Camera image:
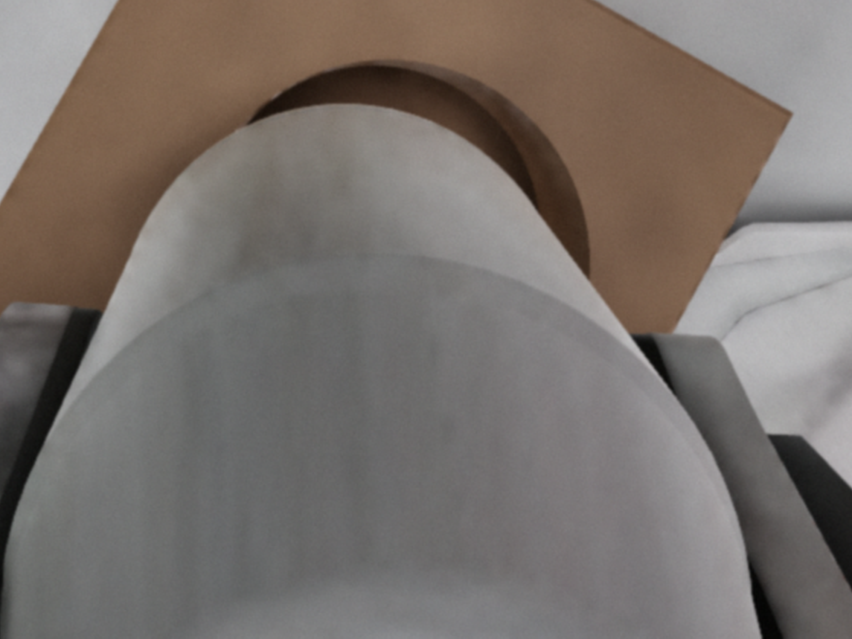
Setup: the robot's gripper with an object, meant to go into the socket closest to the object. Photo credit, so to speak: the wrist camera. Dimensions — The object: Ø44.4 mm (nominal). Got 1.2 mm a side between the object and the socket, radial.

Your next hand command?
Tilt the object's tail end 5 degrees up in the image, pivoting on its leading end. Move the object 6.0 mm right and 3.7 mm up in the image. Then guide it straight in.
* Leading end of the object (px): (343, 323)
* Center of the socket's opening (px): (389, 260)
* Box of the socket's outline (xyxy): [187, 59, 590, 465]
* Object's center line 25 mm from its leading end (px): (354, 426)
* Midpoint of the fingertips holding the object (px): (353, 388)
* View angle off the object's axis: 18 degrees
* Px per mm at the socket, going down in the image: 8.7
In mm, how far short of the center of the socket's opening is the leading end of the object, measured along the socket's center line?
Hard to tell from nearly end-on: probably 6 to 19 mm. A side view would settle it.
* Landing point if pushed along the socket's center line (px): (337, 292)
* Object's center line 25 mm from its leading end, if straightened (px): (357, 396)
